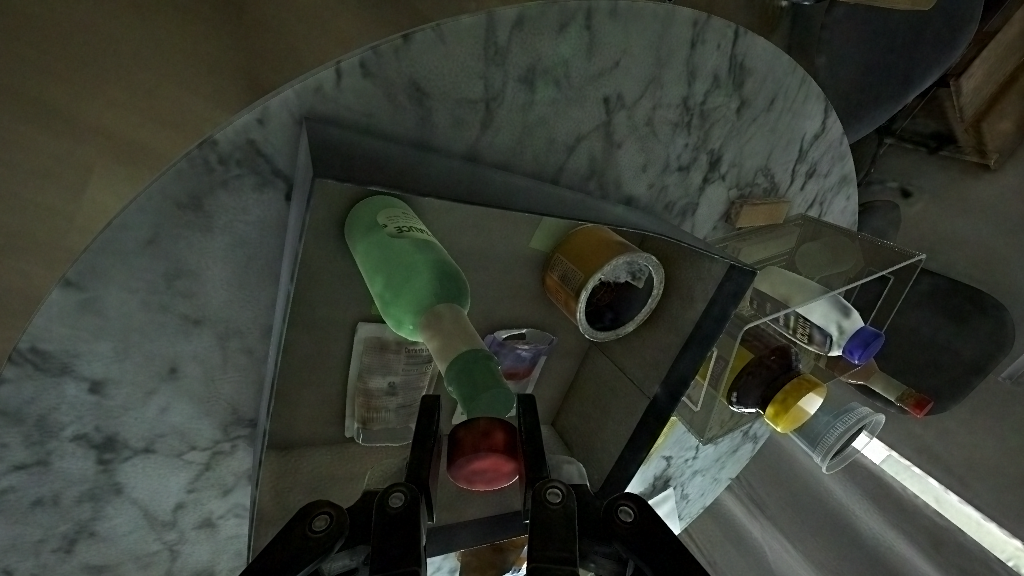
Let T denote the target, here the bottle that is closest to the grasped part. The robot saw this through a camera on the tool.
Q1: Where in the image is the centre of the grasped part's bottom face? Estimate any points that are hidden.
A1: (484, 438)
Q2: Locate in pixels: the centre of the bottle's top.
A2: (491, 408)
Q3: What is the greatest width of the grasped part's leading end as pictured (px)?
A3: 72 px
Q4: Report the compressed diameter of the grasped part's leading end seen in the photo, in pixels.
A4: 42 px
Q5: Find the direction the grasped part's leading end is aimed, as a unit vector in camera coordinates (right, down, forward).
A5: [-0.07, -0.59, 0.80]
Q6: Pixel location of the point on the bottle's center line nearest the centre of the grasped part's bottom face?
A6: (503, 430)
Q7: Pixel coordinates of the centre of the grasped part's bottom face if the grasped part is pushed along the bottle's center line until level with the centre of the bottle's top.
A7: (472, 415)
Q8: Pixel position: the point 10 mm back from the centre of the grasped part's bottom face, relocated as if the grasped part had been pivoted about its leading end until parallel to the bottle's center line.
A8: (494, 459)
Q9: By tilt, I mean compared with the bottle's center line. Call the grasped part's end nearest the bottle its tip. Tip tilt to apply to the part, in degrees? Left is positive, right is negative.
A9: +21°
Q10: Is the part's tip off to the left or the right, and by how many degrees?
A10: The right, 21°
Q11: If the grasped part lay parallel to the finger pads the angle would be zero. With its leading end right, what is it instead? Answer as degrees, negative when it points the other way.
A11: -1
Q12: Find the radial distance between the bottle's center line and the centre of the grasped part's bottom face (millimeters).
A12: 7.9 mm
